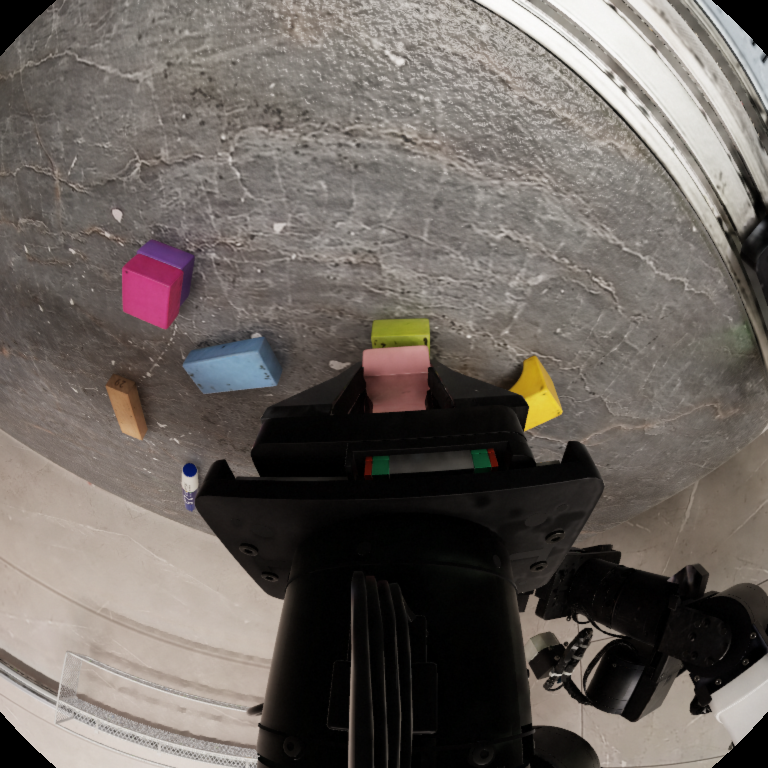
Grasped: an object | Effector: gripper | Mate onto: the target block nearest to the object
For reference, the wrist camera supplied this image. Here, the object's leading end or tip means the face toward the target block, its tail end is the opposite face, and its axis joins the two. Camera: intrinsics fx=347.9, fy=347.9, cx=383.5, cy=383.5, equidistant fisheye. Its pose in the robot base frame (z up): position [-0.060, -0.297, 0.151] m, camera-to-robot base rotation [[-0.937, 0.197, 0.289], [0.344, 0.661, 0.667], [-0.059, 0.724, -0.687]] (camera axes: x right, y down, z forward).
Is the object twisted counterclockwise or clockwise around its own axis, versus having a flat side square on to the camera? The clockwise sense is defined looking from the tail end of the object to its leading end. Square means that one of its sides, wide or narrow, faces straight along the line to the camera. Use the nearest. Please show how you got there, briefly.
Across its leading end, its midline runs from x=370, y=383 to x=427, y=379
Square to the camera, that would run from x=370, y=382 to x=427, y=379
So it's rolled about 2° counterclockwise
So: counterclockwise
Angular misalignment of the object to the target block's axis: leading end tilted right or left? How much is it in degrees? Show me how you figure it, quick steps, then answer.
Leading end at x=398, y=381
10 mm back along its center line: x=399, y=398
If it were straight, that would be at x=398, y=395
The difference has a component of 1.5 px right
At about 1.99 px/mm, that's 1.5 / 1.99 = 0.8 mm
Its tail end leans asin(0.8 / 10) = 5° that way, so its leading end points left
So: left, 5 deg
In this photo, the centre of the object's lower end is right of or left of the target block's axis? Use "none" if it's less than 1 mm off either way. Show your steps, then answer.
Leading end at x=398, y=381, target block at x=403, y=378
Gap along the axis ≈ 10.6 mm
Pushed straight on, it lands at x=399, y=367
Its miss has a component of 4.2 px left
Scale that way ≈ 1.82 px/mm
Offset = 4.2 / 1.82 = 2.3 mm
So: left
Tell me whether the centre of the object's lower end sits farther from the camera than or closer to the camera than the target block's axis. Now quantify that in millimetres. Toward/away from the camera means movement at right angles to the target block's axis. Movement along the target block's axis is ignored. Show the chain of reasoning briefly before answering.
Leading end at x=398, y=381, target block at x=403, y=378
Gap along the axis ≈ 10.6 mm
Pushed straight on, it lands at x=399, y=367
Its miss has a component of 11.2 px closer to the camera
Scale that way ≈ 1.3 px/mm
Offset = 11.2 / 1.3 = 8.6 mm
So: closer, 8.6 mm
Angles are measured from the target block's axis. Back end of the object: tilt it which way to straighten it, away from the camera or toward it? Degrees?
Toward the camera, 12°
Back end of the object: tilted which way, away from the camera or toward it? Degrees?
Away from the camera, 12°
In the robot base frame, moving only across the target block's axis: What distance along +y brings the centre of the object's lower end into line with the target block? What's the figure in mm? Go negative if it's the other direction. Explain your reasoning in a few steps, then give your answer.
Move right ≈ 2.3 mm, along [-0.94, 0.33, 0.00]
Move farther from the camera ≈ 8.6 mm, along [0.33, 0.94, 0.00]
y: 2.3 × 0.33 + 8.6 × 0.94 = 8.8 mm
So: 8.8
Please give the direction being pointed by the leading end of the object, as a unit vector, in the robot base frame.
[0.00, -0.23, -0.97]
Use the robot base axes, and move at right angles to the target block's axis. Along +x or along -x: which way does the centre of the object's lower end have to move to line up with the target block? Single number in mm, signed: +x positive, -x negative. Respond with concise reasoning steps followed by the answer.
Move right ≈ 2.3 mm, along [-0.94, 0.33, 0.00]
Move farther from the camera ≈ 8.6 mm, along [0.33, 0.94, 0.00]
x: 2.3 × -0.94 + 8.6 × 0.33 = 0.7 mm
So: 0.7
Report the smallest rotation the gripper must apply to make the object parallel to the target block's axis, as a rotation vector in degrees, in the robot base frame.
[13, 0, 0]
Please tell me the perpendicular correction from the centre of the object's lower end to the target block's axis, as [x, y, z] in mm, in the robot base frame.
[0.7, 8.9, 0.0]
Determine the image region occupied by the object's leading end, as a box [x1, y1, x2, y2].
[362, 343, 428, 409]
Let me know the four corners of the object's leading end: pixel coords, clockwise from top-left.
x=362, y=348, x=428, y=343, x=426, y=406, x=376, y=409
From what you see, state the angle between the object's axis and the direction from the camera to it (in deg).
58 deg
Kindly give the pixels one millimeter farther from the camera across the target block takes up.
1.3
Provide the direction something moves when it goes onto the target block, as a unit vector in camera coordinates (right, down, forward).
[0.06, -0.72, 0.69]
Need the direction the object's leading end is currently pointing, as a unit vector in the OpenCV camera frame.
[-0.02, -0.86, 0.52]
